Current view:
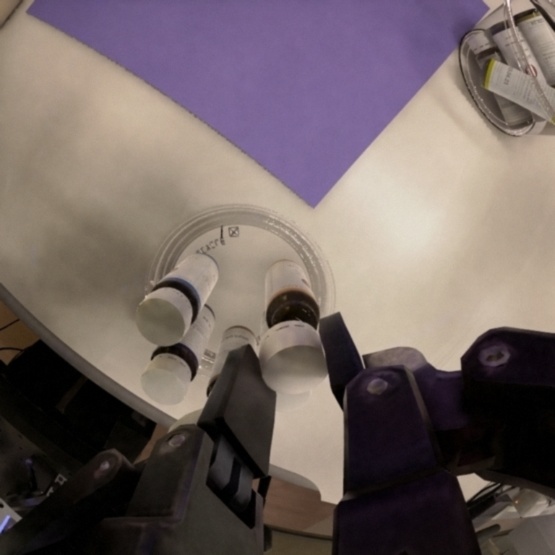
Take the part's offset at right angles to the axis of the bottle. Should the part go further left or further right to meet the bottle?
right

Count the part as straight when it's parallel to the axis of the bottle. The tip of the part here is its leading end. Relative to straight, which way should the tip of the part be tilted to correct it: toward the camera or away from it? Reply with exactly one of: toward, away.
away

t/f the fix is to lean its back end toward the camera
true

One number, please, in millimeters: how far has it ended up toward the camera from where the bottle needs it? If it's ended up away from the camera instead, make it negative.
+2.7 mm

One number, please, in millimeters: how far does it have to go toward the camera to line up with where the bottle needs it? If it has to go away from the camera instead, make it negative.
-2.7 mm

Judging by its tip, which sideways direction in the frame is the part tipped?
Left

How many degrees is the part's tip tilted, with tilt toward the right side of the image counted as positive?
-4°
